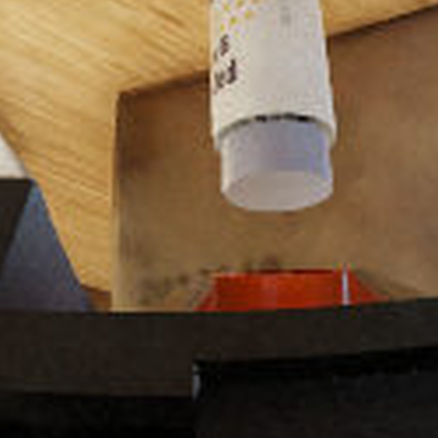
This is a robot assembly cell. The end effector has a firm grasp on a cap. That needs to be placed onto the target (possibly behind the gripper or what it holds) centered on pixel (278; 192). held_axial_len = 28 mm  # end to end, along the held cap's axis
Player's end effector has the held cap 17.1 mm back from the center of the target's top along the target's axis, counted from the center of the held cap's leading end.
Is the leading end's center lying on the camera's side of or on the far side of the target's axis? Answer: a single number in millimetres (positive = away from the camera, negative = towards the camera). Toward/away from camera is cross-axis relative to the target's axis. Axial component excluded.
0
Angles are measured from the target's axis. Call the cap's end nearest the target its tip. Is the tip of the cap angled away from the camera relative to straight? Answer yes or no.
no
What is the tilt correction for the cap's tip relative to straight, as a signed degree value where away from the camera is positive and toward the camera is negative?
+19°
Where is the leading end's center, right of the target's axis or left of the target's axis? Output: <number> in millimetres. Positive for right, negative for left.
0
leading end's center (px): [282, 272]
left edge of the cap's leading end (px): [212, 273]
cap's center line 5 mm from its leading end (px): [283, 297]
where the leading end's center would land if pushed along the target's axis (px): [278, 192]
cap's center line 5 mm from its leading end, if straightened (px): [283, 296]
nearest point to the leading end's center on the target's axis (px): [282, 272]
